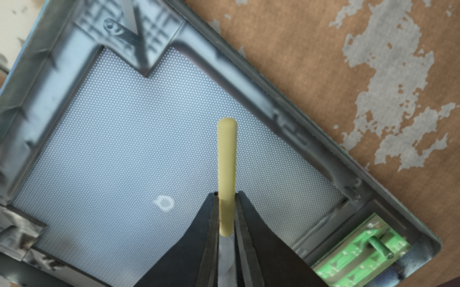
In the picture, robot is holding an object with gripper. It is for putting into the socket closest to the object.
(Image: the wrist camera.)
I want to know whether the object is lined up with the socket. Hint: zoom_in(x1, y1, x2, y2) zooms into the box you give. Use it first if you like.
zoom_in(160, 180, 260, 280)
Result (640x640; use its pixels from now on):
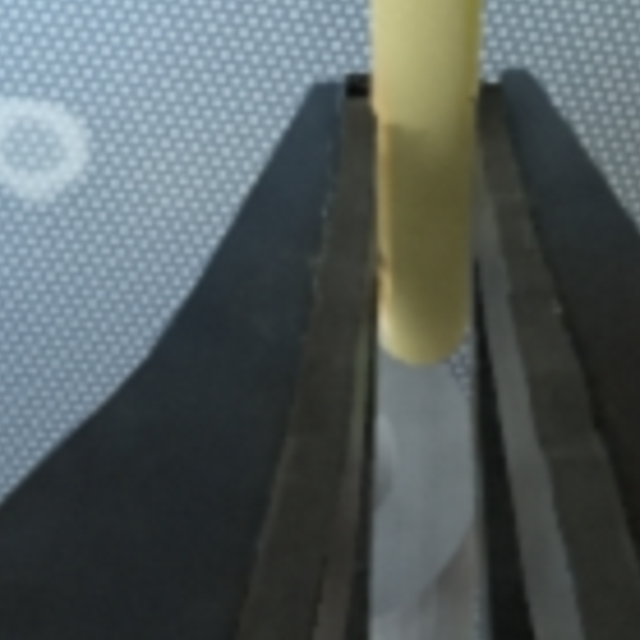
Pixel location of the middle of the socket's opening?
(331, 458)
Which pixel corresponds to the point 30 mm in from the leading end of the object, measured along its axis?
(425, 78)
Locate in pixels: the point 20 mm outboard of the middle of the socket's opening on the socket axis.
(325, 325)
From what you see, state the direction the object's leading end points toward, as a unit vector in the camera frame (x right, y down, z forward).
[-0.02, 0.88, 0.48]
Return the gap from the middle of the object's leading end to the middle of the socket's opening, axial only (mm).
19 mm
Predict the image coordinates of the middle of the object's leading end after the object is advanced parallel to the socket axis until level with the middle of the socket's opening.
(419, 467)
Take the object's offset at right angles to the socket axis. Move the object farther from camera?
Yes
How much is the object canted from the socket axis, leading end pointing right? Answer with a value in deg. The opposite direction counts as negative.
0
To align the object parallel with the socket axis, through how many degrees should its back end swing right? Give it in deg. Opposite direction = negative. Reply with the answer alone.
0
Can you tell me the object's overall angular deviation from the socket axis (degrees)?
1°
